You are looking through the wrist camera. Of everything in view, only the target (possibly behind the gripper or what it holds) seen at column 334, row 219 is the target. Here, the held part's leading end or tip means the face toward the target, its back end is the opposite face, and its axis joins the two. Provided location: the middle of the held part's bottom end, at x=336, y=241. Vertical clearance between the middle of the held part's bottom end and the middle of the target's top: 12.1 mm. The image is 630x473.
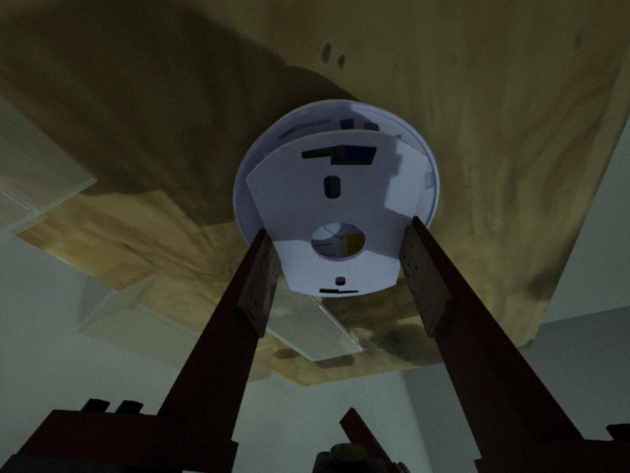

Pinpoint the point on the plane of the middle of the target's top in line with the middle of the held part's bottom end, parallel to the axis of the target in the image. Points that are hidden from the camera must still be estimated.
x=334, y=225
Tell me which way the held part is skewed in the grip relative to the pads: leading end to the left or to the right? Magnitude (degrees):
Can't tell exactly from this view: probably between 31° left and 14° right. I'd look again from closer, or from another side.
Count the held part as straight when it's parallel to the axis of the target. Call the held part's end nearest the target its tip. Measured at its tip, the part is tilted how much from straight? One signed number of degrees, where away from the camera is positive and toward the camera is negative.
-5°
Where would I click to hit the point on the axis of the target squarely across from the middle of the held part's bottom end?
x=336, y=234
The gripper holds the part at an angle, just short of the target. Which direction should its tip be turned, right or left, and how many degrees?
Left, 4 degrees
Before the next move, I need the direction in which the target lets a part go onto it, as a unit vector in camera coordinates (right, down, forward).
[-0.01, -0.63, 0.78]
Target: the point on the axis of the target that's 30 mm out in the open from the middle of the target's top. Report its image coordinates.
x=341, y=263
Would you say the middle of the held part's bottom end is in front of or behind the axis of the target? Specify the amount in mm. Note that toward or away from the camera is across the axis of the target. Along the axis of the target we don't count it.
Behind, 4.1 mm
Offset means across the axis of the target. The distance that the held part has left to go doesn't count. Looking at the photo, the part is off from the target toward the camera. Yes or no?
No
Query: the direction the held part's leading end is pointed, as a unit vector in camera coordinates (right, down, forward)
[0.05, -0.70, 0.71]
